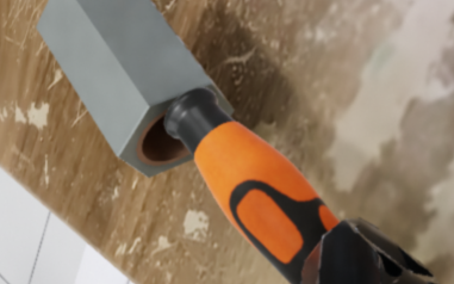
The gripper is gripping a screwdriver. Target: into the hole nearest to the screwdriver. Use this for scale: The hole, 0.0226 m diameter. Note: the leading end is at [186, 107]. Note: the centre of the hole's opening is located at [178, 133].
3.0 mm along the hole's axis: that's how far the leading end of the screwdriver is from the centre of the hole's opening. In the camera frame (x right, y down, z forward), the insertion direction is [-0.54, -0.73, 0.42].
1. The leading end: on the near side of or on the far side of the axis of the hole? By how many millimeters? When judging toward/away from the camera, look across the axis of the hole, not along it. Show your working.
Leading end at [186, 107], hole at [178, 133]
Gap along the axis ≈ 3.0 mm
Pushed straight in, it lands at [180, 99]
Its miss has a component of 26.8 px to the near side
Scale that way ≈ 2.05 px/mm
Offset = 26.8 / 2.05 = 13.1 mm
So: Near side, 13.1 mm

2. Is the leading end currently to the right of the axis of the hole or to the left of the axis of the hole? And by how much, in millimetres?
Right, 5.6 mm

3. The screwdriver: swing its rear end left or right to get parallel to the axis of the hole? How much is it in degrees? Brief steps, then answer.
Leading end at [186, 107]
50 mm back along its center line: [310, 247]
If it were straight, that would be at [294, 258]
The difference has a component of 19.4 px right
At about 4.39 px/mm, that's 19.4 / 4.39 = 4.4 mm
Its rear end leans asin(4.4 / 50) = 5° that way, so its leading end points left
So: Left, 5 degrees

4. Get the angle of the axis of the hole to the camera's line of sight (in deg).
58 degrees

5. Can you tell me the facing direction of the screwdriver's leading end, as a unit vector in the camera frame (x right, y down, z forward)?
[-0.61, -0.68, 0.40]
